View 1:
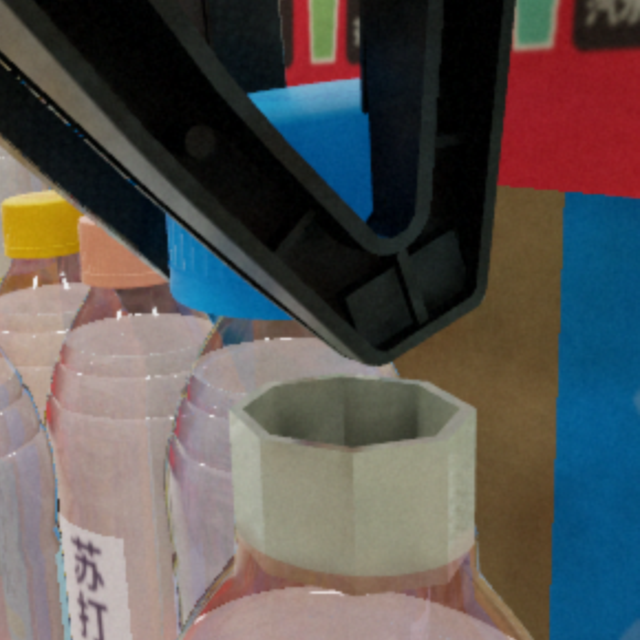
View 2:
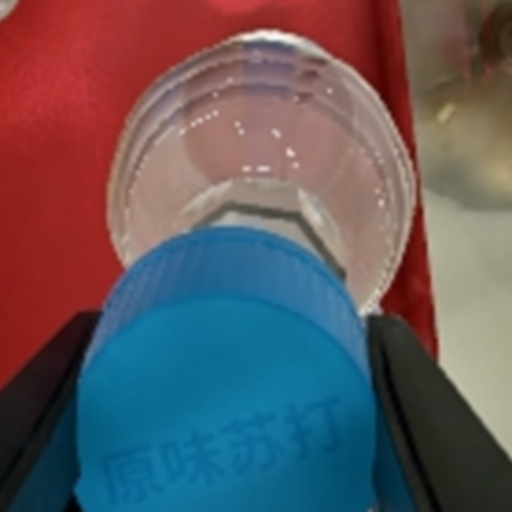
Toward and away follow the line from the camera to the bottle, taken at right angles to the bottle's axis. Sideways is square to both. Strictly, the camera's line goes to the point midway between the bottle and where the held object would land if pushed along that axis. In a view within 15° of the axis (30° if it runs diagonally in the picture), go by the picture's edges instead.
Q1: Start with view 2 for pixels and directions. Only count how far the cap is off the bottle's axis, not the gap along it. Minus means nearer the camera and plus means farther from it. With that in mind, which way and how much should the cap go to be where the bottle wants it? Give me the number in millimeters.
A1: -2 mm
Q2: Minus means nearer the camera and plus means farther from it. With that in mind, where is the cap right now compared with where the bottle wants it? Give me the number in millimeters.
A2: +2 mm
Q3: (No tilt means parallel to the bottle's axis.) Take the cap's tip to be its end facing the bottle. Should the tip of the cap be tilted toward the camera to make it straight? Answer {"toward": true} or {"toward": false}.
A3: {"toward": false}
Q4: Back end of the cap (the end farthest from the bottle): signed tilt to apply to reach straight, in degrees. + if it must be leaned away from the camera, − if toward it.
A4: -2°
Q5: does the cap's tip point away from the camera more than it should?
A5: no
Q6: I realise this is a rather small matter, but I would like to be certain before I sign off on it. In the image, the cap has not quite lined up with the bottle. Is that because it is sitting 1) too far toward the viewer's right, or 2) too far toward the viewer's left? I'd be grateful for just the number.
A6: 2
